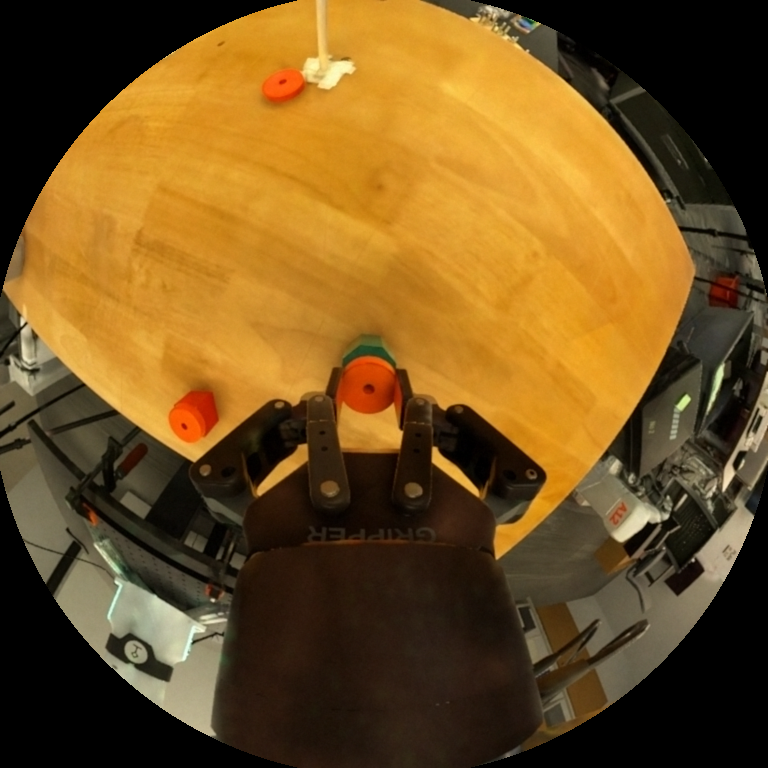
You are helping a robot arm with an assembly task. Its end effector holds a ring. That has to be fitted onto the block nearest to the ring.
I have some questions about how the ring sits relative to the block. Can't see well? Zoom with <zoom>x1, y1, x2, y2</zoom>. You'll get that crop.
<zoom>310, 290, 420, 400</zoom>
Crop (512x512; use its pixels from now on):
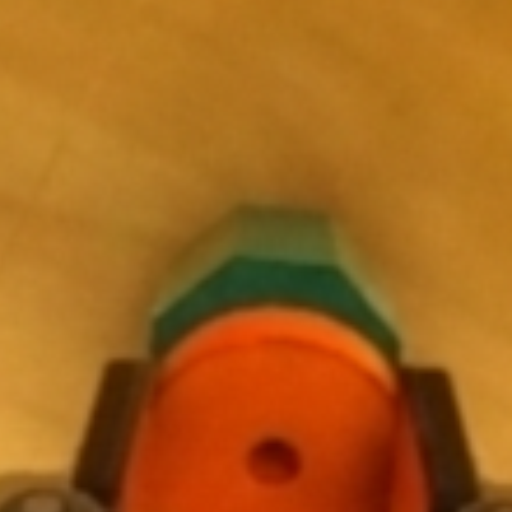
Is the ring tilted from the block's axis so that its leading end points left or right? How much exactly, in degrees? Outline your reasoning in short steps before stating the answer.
Leading end at (274, 430)
10 mm back along its center line: (273, 465)
If it were straight, that would be at (274, 459)
The difference has a component of 1.0 px left
At about 7.56 px/mm, that's 1.0 / 7.56 = 0.1 mm
Its back end leans asin(0.1 / 10) = 1° that way, so its leading end points right
So: 1° right
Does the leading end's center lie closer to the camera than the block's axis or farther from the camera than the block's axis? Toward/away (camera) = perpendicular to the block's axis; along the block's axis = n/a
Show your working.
Leading end at (274, 430), block at (273, 382)
Gap along the axis ≈ 12.6 mm
Pushed straight on, it lands at (273, 398)
Its miss has a component of 15.9 px farther from the camera
Scale that way ≈ 6.31 px/mm
Offset = 15.9 / 6.31 = 2.5 mm
So: farther
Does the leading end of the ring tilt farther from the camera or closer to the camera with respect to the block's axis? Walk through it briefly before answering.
If it were straight, the ring would be seen about 22° from end-on
It's seen about 28° from end-on
Its back end leans 28 - 22 = 6° farther from the camera, so its leading end points closer to the camera
So: closer
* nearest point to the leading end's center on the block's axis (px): (274, 413)
